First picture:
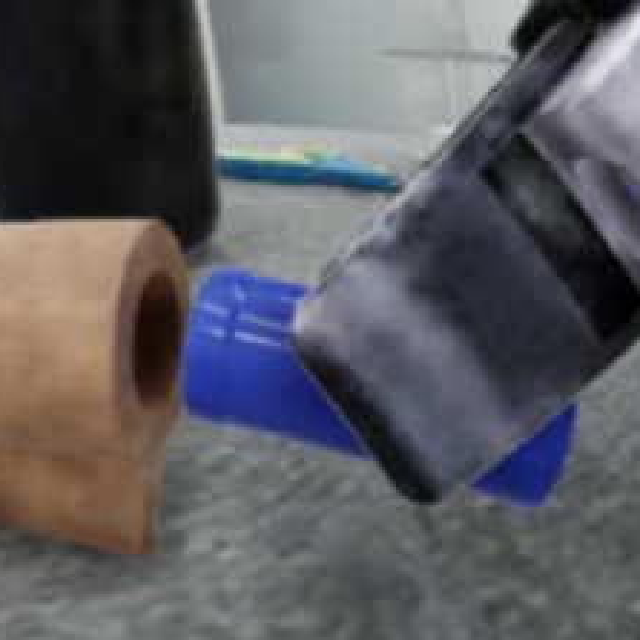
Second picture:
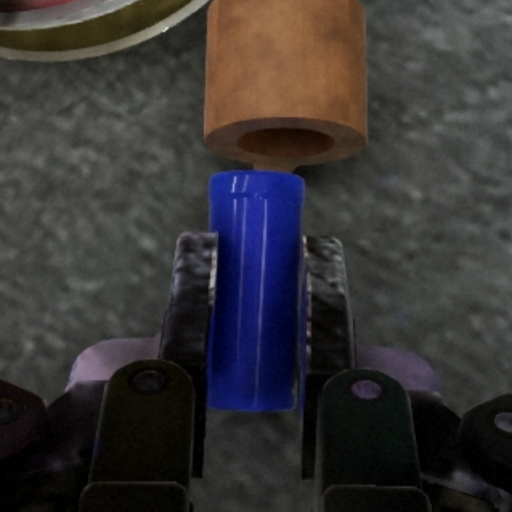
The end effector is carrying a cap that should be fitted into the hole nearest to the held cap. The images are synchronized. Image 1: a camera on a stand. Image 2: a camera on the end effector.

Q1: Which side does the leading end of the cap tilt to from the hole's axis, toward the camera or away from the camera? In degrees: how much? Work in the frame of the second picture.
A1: Toward, 7°
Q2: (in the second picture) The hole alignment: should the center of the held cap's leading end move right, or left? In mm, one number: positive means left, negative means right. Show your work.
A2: Leading end at [257, 176], hole at [285, 143]
Gap along the axis ≈ 7.1 mm
Pushed straight in, it lands at [257, 139]
Its miss has a component of 28.3 px left
Scale that way ≈ 5.47 px/mm
Offset = 28.3 / 5.47 = 5.2 mm
Answer: -5.2
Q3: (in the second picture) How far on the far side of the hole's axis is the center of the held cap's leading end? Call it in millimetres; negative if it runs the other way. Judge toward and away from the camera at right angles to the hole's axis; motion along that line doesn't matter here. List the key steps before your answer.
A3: The second picture: leading end at [257, 176], hole at [285, 143]
The first picture: leading end at [202, 341], hole at [159, 343]
Let g be the gap along the axis, d the offset away from the second picture's camera, and s the offset to the right in the second picture
s ≈ -5.2 mm
In the second picture it looks 6.1 mm out along the axis: 0.95 g + 0.3 d = 6.1
In the first picture it looks -0.6 mm across the axis (down is positive): 0.96 d - 0.29 s = -0.6
Solving: g = 7.1 mm, d = -2.2 mm
Answer: -2.2
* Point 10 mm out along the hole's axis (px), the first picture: [237, 350]
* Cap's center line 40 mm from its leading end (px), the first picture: [548, 434]
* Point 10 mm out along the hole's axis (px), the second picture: [285, 195]
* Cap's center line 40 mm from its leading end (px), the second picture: [250, 406]
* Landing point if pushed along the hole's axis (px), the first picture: [144, 336]
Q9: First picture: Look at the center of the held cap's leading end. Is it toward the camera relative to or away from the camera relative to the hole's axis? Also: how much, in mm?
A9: Toward, 5.6 mm
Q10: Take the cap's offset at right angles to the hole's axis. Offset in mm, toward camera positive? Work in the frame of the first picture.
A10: 5.6 mm
